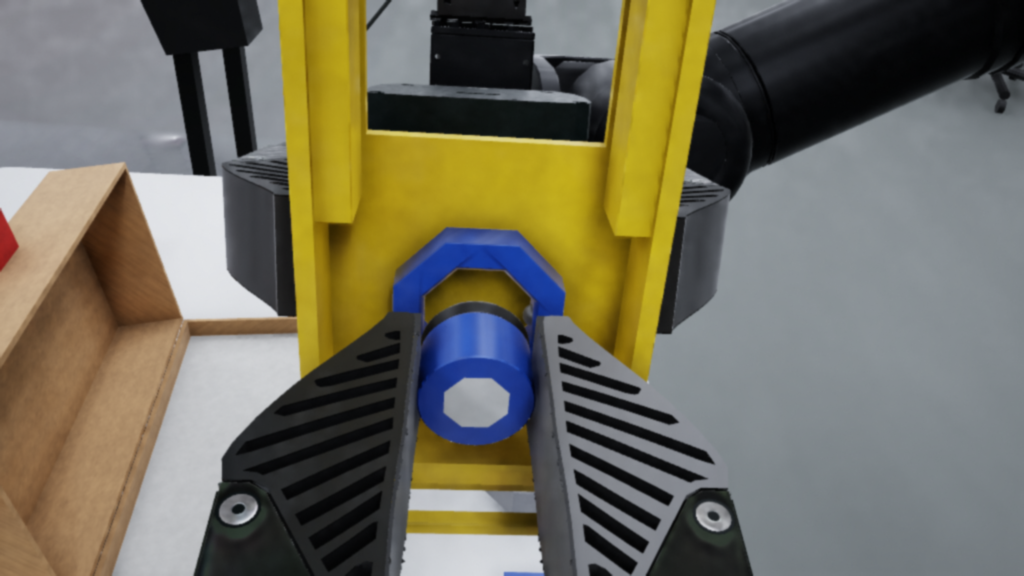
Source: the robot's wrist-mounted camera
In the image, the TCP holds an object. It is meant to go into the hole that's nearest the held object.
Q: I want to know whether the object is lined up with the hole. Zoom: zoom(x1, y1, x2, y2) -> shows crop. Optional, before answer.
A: zoom(350, 230, 550, 430)
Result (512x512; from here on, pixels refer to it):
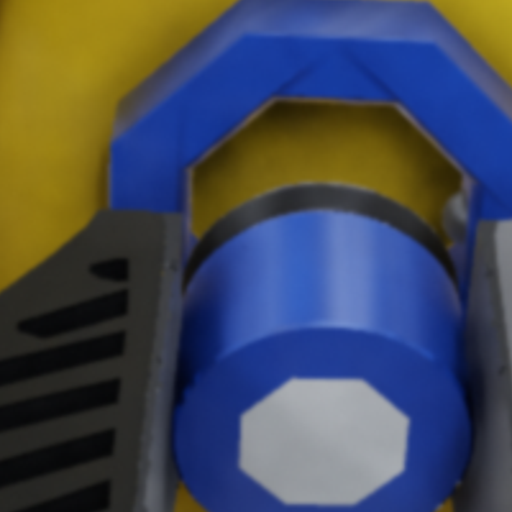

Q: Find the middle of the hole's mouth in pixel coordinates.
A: x=326, y=234

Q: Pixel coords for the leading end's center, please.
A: x=319, y=279

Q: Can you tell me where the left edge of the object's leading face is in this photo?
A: x=188, y=283

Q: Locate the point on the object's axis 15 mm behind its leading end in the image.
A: x=322, y=402

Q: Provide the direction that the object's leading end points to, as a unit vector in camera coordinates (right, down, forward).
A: [-0.05, -0.55, 0.83]

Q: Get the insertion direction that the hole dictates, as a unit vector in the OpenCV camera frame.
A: [-0.05, -0.47, 0.88]

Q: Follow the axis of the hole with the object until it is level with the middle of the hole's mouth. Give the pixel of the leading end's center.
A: x=318, y=237

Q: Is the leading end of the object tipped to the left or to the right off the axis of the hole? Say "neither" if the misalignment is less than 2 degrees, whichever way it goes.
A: neither

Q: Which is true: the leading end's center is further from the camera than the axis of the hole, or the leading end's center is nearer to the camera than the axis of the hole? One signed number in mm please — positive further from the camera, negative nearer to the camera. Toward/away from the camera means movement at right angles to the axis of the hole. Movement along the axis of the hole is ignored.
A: 0

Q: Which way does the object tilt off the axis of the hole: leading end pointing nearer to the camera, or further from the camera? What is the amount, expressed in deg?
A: nearer, 6 degrees

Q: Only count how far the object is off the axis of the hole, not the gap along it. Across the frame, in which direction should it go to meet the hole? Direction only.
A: right

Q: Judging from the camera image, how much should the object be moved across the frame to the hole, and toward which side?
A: 1 mm toward the right
